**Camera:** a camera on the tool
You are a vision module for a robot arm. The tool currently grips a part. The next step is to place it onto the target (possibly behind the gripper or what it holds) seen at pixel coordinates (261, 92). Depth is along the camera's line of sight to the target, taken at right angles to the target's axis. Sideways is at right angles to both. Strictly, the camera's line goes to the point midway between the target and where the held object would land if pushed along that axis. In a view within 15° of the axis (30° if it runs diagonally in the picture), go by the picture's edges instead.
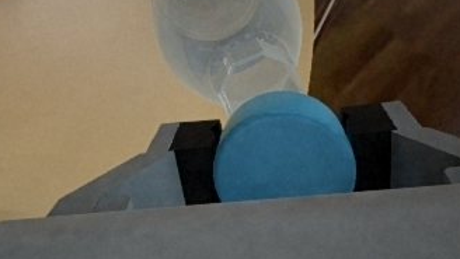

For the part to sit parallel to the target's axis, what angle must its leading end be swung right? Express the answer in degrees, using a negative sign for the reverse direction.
-9

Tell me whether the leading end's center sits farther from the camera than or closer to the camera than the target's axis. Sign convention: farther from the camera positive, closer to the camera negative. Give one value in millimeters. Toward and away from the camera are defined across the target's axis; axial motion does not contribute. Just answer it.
4.5

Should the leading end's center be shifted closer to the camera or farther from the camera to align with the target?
Closer

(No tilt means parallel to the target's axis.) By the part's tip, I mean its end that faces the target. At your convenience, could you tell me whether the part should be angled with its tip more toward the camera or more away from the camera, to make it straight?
Toward
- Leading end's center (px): (282, 148)
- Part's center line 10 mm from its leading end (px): (283, 167)
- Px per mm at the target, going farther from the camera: 3.0
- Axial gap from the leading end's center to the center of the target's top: 23.7 mm
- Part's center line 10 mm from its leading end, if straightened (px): (293, 172)
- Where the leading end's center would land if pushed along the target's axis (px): (262, 106)
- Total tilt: 16°
